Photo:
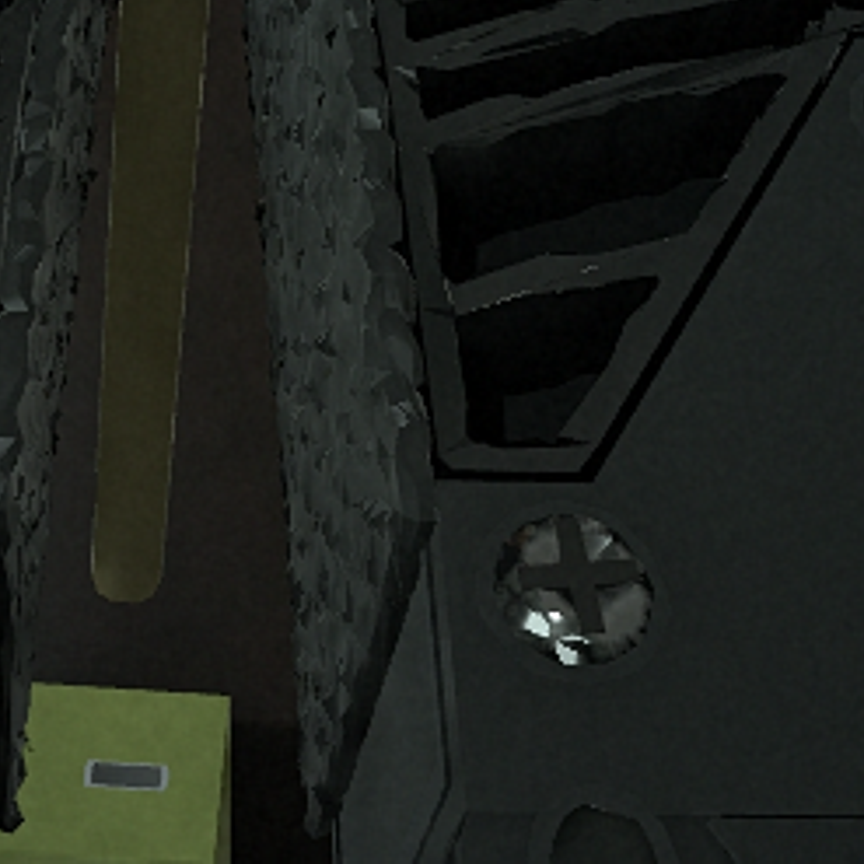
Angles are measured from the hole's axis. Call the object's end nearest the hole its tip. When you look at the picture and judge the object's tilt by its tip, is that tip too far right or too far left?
The tip is too far left.
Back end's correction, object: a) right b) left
b
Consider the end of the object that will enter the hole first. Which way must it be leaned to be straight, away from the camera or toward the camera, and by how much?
Away from the camera, 5°
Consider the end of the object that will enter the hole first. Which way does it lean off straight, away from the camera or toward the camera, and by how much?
Toward the camera, 5°
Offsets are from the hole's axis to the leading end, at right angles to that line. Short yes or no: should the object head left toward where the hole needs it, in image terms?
Yes
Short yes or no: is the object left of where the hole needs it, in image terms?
No
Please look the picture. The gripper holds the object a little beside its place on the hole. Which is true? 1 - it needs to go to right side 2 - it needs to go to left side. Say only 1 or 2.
2
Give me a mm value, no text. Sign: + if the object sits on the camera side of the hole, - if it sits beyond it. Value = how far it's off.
-2
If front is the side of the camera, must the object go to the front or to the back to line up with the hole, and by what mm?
To the front, 2 mm.
